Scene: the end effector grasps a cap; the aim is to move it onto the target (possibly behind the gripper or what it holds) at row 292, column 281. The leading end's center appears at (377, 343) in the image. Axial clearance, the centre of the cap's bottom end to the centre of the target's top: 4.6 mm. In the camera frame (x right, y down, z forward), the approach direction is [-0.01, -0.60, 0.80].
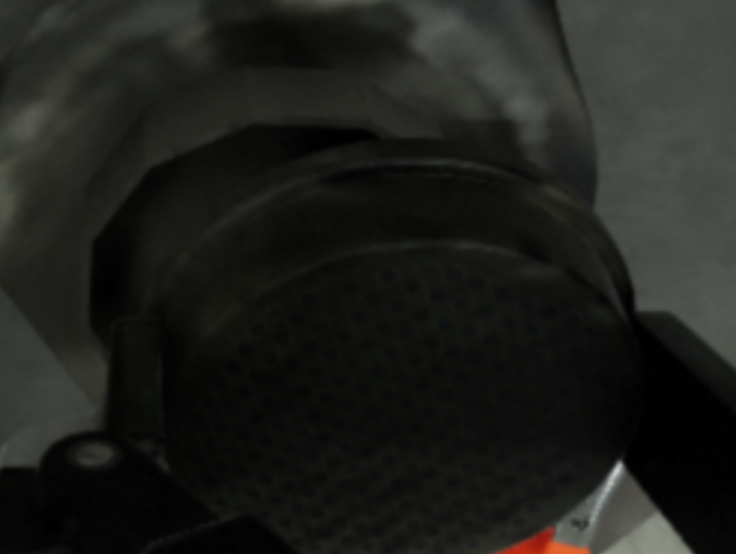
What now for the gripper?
Move the cap 12 mm left and 10 mm to the near side. Then slide it straight on.

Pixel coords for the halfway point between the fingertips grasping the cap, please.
(376, 349)

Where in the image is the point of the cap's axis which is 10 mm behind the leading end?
(389, 390)

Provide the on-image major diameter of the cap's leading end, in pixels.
494

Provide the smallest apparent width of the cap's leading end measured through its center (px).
355

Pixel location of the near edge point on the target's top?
(237, 118)

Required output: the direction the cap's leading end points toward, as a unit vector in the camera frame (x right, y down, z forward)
[0.00, -0.62, 0.79]

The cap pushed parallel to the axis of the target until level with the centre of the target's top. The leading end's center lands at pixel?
(372, 324)

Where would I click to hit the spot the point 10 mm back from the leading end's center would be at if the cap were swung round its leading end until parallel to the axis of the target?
(389, 389)

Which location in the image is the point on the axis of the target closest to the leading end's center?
(285, 312)
